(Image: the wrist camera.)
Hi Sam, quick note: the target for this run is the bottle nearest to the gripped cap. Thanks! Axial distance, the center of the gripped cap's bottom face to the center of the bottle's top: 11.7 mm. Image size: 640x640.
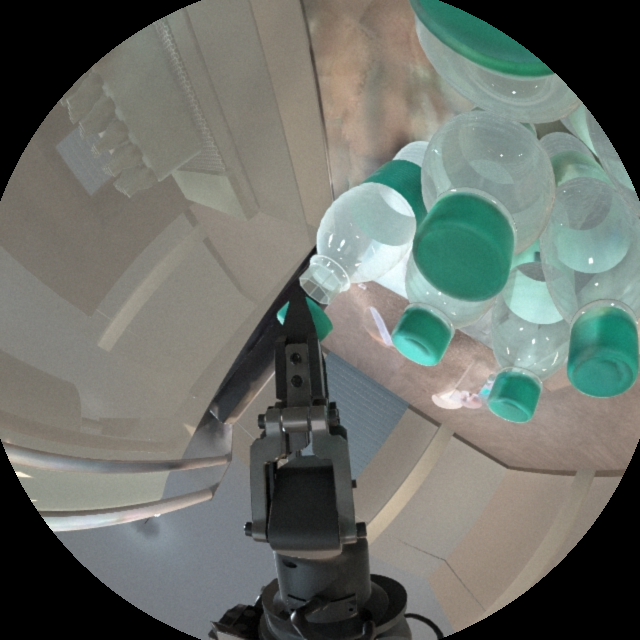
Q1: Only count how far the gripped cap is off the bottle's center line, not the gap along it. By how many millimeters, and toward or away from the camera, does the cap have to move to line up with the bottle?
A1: 3.7 mm away from the camera.

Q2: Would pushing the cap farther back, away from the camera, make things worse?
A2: No

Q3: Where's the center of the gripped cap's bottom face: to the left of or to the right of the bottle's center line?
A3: Right

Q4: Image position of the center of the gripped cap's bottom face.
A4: [314, 312]

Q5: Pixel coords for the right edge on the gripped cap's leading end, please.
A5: [332, 330]

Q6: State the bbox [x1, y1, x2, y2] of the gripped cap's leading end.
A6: [296, 293, 333, 330]

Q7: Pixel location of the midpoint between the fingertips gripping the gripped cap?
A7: [302, 304]

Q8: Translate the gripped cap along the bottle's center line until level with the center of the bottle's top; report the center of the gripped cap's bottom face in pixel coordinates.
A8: [325, 298]
